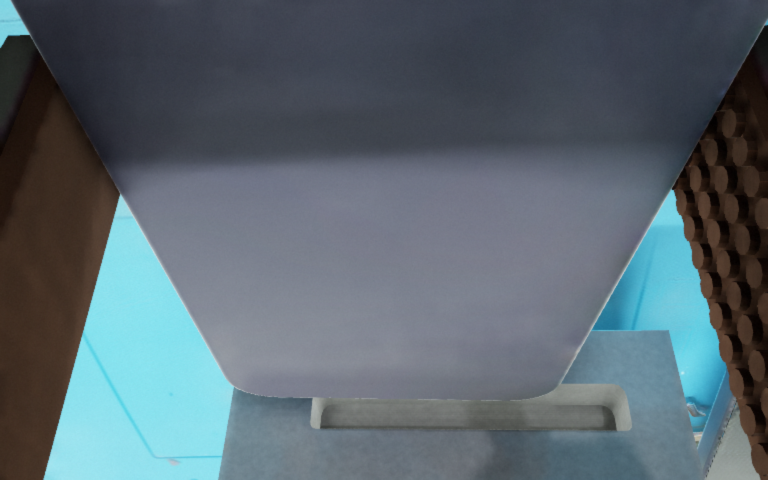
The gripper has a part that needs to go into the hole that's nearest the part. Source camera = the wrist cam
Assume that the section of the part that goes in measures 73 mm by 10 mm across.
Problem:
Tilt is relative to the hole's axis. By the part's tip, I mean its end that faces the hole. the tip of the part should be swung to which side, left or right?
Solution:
right

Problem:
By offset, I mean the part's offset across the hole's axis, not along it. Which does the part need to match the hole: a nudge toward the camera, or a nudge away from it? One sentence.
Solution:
It needs a nudge toward the camera.

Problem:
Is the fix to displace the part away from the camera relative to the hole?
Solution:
No

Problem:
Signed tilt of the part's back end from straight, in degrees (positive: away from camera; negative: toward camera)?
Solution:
-2°

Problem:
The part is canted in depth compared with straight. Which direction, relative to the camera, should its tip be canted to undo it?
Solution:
Toward the camera

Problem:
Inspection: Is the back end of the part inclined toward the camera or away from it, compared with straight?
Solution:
The back end is inclined 2° toward the camera.

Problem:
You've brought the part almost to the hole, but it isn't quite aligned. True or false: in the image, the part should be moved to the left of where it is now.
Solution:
False
